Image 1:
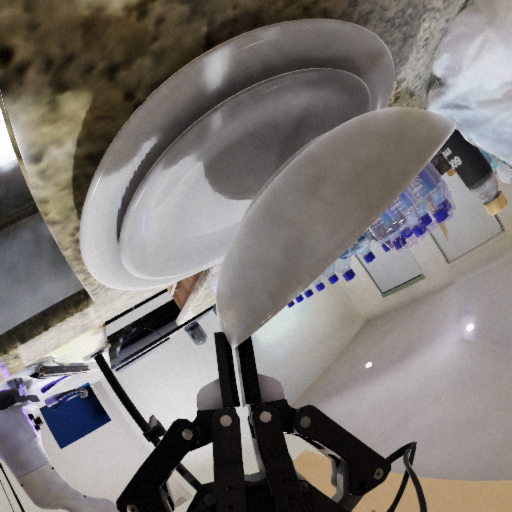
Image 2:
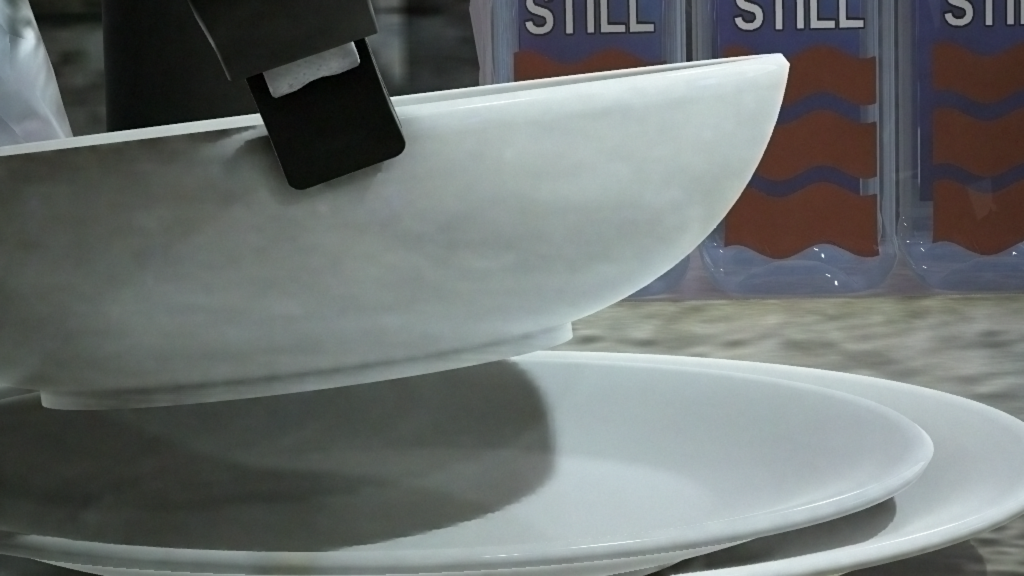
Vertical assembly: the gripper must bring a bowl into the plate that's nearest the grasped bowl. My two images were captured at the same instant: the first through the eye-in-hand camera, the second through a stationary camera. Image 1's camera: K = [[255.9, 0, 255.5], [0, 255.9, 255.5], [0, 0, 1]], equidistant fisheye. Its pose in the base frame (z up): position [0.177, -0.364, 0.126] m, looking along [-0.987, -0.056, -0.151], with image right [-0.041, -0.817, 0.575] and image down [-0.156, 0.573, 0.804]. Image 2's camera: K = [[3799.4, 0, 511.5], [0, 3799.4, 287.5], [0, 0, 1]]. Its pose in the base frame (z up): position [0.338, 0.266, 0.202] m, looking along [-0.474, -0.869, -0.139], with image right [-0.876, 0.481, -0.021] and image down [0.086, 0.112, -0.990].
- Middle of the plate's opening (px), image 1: [261, 196]
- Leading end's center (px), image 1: [296, 190]
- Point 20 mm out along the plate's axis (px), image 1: [277, 217]
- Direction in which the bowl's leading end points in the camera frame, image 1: [-0.66, -0.72, 0.20]
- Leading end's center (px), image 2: [308, 368]
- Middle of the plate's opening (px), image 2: [391, 442]
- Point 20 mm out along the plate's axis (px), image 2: [389, 343]
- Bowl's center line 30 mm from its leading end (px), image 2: [289, 222]
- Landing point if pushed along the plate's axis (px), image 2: [310, 431]
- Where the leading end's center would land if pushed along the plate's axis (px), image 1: [285, 177]
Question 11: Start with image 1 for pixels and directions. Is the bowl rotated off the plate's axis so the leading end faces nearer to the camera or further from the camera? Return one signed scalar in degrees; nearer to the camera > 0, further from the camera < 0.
-1
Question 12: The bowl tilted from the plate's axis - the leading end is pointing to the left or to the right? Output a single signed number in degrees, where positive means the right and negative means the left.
-7
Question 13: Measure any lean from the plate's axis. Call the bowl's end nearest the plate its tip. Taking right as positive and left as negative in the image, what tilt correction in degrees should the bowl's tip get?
7°
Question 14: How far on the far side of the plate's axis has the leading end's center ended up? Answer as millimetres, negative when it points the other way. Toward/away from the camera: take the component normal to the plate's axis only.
-2
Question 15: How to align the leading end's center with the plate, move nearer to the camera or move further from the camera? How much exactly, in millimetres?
Further, 2 mm
